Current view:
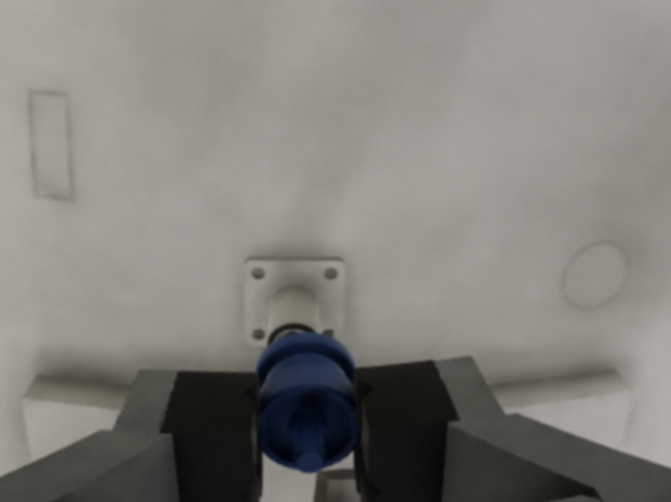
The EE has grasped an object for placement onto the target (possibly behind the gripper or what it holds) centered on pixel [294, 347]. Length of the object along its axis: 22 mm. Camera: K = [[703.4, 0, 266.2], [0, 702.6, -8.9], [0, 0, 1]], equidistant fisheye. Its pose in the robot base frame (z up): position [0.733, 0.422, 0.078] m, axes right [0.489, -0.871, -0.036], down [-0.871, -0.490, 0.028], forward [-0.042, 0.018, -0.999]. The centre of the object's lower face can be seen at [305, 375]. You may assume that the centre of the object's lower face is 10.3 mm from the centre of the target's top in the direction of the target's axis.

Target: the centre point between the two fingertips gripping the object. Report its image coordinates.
[306, 409]

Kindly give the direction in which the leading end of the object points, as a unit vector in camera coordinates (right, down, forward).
[0.03, 0.05, 1.00]

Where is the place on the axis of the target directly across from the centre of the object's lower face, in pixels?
[294, 382]

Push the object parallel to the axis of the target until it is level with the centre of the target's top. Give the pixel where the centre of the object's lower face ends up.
[304, 340]

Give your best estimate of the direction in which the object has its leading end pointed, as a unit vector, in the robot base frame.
[-0.07, -0.03, -1.00]

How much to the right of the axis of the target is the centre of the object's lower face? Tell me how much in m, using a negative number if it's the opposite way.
0.0016

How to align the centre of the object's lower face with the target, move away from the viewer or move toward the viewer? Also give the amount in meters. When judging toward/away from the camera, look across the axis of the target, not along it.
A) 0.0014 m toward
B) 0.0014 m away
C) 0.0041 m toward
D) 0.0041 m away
B

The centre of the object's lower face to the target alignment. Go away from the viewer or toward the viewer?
away

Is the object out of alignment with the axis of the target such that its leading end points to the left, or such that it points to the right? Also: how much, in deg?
left, 1 degree

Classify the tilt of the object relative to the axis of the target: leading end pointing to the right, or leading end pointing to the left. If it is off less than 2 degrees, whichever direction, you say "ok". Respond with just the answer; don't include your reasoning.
ok

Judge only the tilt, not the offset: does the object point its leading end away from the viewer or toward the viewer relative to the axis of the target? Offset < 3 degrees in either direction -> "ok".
away

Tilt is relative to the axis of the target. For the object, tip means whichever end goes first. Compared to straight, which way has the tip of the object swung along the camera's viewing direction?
Away from the camera

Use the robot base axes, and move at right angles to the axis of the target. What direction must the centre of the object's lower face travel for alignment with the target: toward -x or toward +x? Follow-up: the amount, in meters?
-x, 0.0020 m

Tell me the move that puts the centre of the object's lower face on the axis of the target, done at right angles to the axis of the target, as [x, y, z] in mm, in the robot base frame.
[-2.0, 0.7, 0.0]
